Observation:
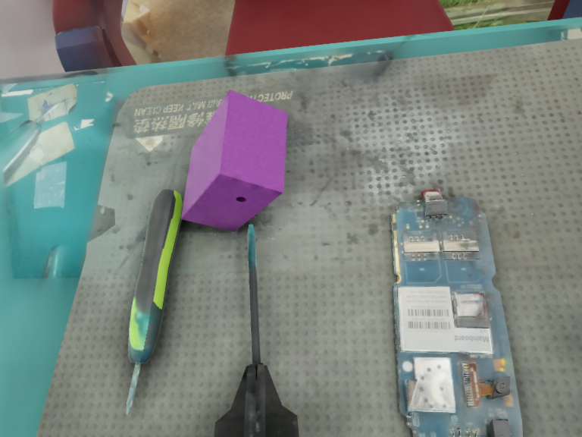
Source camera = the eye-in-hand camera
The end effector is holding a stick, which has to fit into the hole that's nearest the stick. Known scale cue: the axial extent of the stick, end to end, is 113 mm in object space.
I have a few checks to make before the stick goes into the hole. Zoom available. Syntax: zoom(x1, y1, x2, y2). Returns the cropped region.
zoom(170, 170, 300, 300)
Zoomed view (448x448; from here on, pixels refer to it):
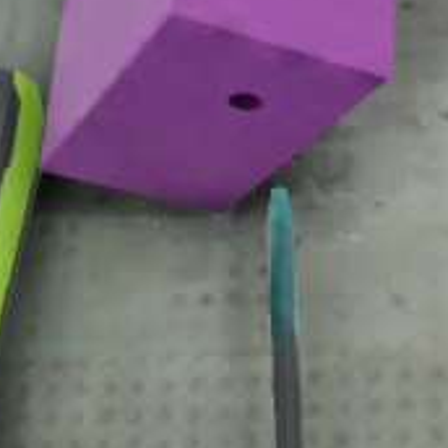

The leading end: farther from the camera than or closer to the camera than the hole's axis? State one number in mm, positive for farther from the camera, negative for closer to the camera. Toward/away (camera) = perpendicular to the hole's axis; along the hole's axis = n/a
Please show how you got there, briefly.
Leading end at (278, 189), hole at (245, 101)
Gap along the axis ≈ 10.6 mm
Pushed straight in, it lands at (284, 120)
Its miss has a component of 14.7 px farther from the camera
Scale that way ≈ 3.22 px/mm
Offset = 14.7 / 3.22 = 4.6 mm
So: 4.6

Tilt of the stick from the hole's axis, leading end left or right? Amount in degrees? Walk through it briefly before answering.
Leading end at (278, 189)
30 mm back along its center line: (287, 410)
If it were straight, that would be at (261, 405)
The difference has a component of 26.8 px right
At about 7.77 px/mm, that's 26.8 / 7.77 = 3.4 mm
Its tail end leans asin(3.4 / 30) = 7° that way, so its leading end points left
So: 7 degrees left

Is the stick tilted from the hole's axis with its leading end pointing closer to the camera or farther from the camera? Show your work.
If it were straight, the stick would be seen about 67° from end-on
It's seen about 72° from end-on
Its tail end leans 72 - 67 = 5° farther from the camera, so its leading end points closer to the camera
So: closer
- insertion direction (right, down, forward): [0.03, -0.91, 0.41]
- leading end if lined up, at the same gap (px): (238, 172)
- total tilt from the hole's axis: 8 degrees
